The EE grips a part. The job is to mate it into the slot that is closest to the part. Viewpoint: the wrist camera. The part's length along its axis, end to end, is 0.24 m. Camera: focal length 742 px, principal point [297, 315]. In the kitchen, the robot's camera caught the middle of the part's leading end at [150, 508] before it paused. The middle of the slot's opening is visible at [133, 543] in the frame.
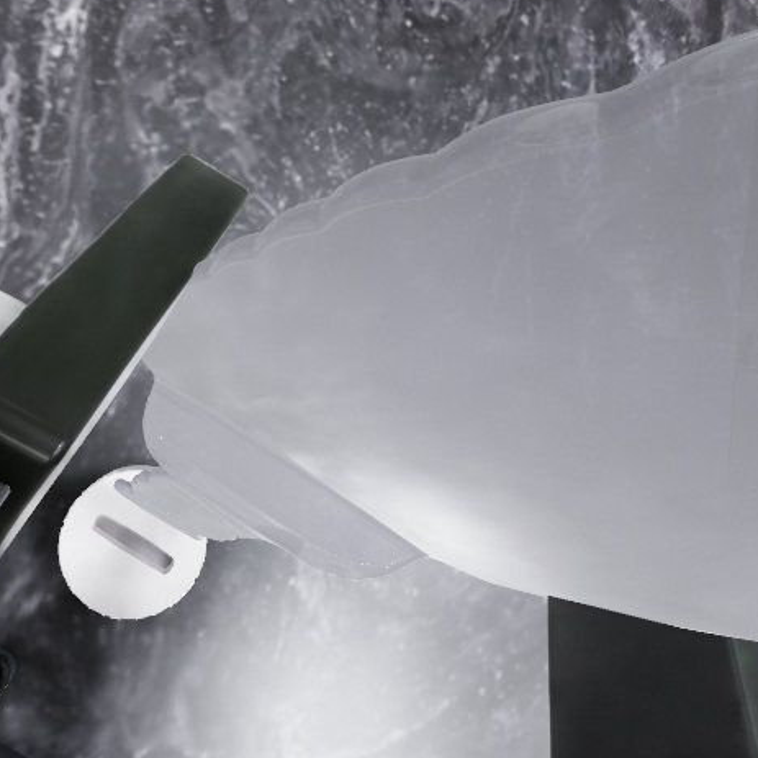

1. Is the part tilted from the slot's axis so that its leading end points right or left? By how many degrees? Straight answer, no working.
9° left
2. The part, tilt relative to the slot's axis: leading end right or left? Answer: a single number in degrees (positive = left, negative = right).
9
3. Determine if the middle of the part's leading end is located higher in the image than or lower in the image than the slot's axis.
Higher
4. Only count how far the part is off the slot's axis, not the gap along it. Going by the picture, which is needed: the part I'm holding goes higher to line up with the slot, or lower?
lower
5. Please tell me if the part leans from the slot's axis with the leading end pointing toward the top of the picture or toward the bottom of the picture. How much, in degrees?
6° down
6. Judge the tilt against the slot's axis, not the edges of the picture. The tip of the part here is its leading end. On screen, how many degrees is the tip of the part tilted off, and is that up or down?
6°, down
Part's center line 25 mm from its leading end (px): [166, 506]
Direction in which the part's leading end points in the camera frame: [-0.34, 0.26, 0.91]
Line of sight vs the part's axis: 9°
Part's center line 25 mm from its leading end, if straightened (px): [149, 517]
